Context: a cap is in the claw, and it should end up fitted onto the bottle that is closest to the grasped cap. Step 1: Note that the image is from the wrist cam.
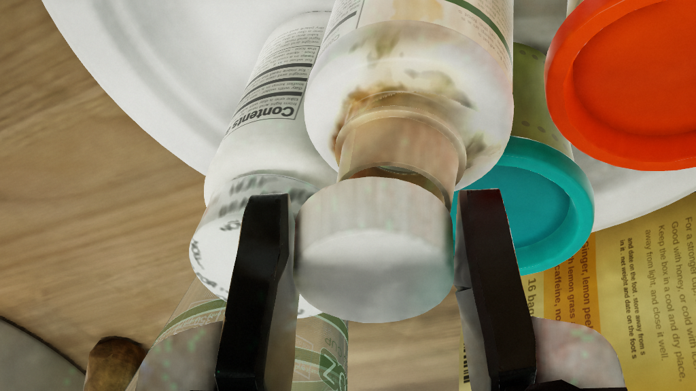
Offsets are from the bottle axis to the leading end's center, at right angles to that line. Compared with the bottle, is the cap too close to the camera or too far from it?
Too close
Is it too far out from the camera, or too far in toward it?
Too far in toward the camera, 1.6 mm.
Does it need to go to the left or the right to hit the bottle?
right
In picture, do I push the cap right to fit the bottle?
Yes
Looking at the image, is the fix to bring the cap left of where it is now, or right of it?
The fix is to bring it right.
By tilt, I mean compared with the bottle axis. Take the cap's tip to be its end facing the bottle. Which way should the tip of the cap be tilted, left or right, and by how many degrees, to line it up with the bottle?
Right, 8 degrees
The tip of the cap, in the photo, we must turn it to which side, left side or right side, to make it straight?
right
